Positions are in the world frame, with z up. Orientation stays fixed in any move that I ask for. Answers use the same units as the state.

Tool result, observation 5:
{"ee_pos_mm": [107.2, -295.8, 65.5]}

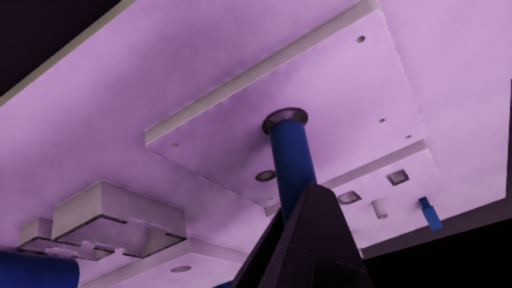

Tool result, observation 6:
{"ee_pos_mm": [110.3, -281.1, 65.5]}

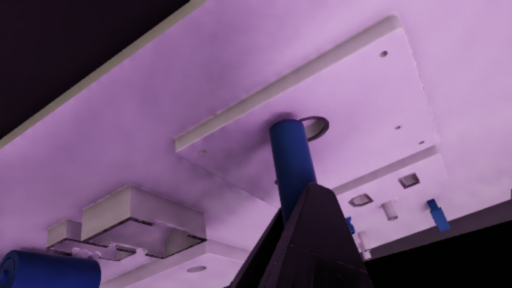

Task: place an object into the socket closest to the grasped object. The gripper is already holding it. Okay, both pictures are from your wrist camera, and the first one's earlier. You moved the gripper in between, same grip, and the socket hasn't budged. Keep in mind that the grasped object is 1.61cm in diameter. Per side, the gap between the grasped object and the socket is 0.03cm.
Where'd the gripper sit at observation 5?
[107.2, -295.8, 65.5]

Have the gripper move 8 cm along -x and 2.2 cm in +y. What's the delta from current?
[-80.0, 22.0, 0.0]
